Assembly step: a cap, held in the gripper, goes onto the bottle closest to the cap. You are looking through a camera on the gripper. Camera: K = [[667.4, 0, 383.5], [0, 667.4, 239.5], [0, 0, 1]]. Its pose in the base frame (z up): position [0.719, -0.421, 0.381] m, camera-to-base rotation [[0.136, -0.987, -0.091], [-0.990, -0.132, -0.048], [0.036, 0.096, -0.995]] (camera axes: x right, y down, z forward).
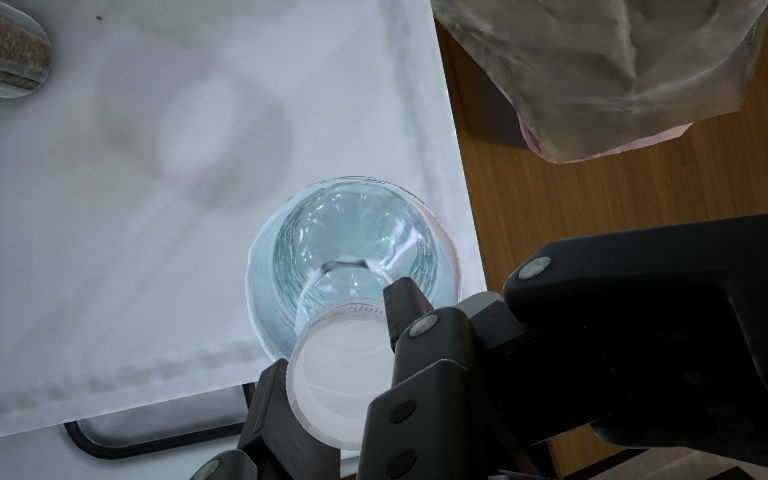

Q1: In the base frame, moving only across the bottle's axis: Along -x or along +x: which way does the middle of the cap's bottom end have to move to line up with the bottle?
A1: +x

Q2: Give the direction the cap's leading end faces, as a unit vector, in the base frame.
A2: [-0.01, -0.06, -1.00]

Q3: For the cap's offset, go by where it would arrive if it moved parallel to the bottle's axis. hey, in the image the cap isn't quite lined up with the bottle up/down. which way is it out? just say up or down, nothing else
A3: down

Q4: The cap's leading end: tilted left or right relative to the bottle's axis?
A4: Right

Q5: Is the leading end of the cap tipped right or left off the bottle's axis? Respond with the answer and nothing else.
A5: Right

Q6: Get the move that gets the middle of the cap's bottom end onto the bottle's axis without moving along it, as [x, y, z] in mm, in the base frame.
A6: [7.5, 3.0, 0.0]

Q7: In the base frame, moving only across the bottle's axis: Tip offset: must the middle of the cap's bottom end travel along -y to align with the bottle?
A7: No

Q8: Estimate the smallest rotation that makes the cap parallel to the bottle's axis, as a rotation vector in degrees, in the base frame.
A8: [4, -1, 0]

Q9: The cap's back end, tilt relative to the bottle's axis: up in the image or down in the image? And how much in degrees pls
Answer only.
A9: Up, 1.2°

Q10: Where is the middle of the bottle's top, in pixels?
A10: [350, 321]

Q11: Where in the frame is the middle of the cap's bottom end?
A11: [359, 364]

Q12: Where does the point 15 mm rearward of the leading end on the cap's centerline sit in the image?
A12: [354, 384]

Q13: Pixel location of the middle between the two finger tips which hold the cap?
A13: [362, 361]

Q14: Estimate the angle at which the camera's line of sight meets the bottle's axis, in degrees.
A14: 12.5°

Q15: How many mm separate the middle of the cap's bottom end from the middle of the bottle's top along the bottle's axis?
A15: Hard to tell from nearly end-on: about 0 to 12 mm. A look from the side would settle it.

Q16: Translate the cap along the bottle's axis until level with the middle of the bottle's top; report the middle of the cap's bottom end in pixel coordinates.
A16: [359, 356]

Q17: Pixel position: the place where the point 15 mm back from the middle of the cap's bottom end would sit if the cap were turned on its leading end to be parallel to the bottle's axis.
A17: [359, 386]

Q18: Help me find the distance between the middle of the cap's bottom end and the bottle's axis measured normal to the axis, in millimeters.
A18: 8.1 mm
